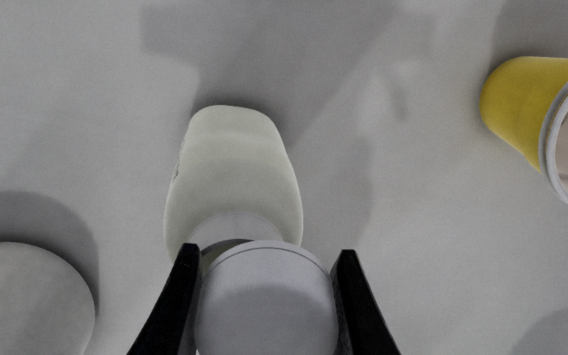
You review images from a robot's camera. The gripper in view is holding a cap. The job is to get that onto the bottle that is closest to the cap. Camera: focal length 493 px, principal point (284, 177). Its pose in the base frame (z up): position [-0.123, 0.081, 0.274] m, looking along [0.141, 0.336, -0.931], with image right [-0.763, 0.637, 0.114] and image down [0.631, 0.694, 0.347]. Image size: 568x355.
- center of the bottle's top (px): (237, 288)
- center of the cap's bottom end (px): (267, 295)
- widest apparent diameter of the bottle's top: 112 px
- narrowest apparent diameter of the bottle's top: 95 px
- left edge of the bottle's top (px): (180, 294)
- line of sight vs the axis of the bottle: 33°
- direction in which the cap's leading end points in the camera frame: [-0.03, -0.44, 0.90]
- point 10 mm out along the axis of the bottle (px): (238, 308)
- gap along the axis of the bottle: 5 mm
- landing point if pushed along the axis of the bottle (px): (265, 287)
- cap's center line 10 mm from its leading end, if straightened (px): (270, 316)

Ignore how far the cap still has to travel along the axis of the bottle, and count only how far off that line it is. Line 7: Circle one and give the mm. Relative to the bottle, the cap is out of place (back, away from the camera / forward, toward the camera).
Back, away from the camera, 1 mm

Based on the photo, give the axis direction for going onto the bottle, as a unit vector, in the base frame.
[0.00, 0.00, -1.00]

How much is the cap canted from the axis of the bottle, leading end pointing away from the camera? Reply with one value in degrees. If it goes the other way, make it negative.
-5

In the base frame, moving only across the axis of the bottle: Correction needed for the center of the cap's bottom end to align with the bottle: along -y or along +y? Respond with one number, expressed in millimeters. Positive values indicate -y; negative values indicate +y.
6

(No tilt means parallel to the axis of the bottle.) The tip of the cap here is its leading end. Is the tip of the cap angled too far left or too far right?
Too far right

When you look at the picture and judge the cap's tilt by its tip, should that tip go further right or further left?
The tip should go further left.

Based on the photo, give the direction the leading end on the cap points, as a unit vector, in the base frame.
[-0.13, -0.02, -0.99]

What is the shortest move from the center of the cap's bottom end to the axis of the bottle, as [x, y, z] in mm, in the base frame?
[6.4, -5.7, 0.0]
